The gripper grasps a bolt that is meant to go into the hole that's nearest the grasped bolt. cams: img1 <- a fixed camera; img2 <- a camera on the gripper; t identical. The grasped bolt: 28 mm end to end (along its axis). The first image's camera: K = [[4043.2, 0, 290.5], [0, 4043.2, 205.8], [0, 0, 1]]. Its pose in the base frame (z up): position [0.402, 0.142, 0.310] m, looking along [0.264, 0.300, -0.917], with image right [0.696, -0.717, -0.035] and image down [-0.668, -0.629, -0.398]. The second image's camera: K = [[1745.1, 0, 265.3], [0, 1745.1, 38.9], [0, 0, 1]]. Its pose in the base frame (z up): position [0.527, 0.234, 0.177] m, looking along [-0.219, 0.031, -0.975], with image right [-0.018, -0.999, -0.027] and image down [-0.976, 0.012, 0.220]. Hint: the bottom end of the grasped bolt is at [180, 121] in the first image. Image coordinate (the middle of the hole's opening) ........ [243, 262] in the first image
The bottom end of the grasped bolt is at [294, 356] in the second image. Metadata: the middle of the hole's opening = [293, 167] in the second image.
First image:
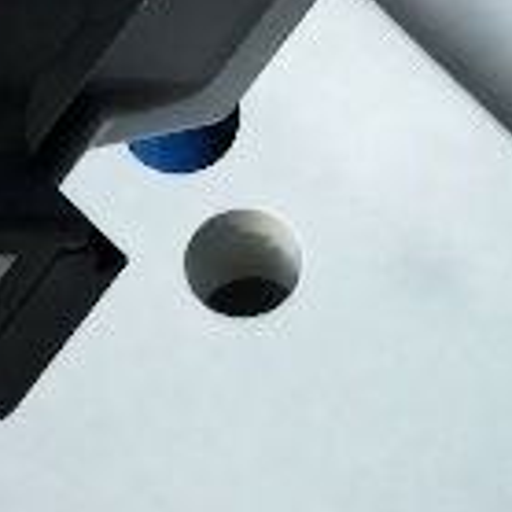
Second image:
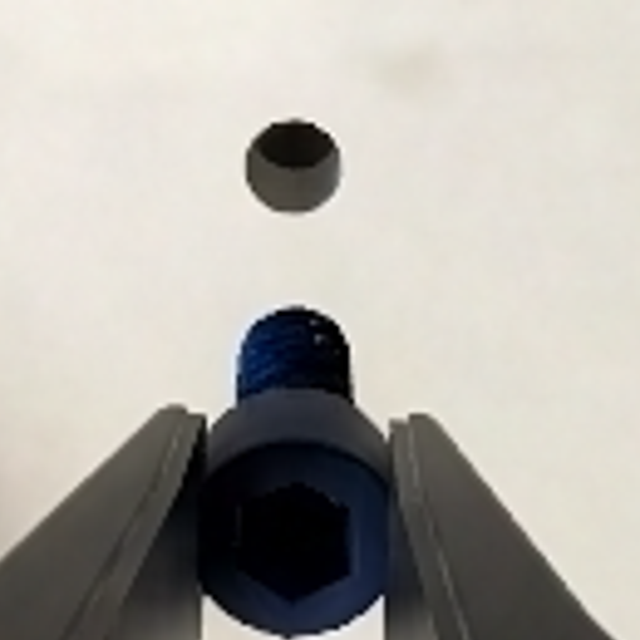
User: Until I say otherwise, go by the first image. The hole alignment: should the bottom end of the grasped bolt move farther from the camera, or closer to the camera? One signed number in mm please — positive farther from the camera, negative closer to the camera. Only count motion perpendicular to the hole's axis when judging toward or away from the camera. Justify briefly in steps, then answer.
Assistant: The first image: leading end at [180, 121], hole at [243, 262]
The second image: leading end at [294, 356], hole at [293, 167]
Let g be the gap along the axis, d the offset away from the first image's camera, and s the offset to the right in the first image
s ≈ -3.2 mm
In the first image it looks 10.3 mm out along the axis: 0.39 g + 0.92 d + 0.01 s = 10.3
In the second image it looks 14.1 mm out along the axis: 0.29 g - 0.56 d - 0.78 s = 14.1
Solving: g = 33.9 mm, d = -3.2 mm
So: 3.2
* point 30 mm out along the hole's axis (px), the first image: [224, 98]
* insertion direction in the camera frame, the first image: [0.03, 0.40, 0.92]
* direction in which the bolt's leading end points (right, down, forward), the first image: [0.02, 0.40, 0.92]
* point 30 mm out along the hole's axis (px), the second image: [289, 281]
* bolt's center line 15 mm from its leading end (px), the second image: [294, 443]
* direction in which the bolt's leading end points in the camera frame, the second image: [0.02, -0.21, 0.98]
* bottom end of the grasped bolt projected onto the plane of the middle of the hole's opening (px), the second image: [298, 212]
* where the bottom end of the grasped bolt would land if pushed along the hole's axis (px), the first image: [207, 304]
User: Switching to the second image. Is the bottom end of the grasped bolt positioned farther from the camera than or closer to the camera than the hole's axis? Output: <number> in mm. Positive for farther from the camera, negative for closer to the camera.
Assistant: 4.4
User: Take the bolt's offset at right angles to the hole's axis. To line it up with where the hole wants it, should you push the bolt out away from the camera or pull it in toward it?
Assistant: Pull in
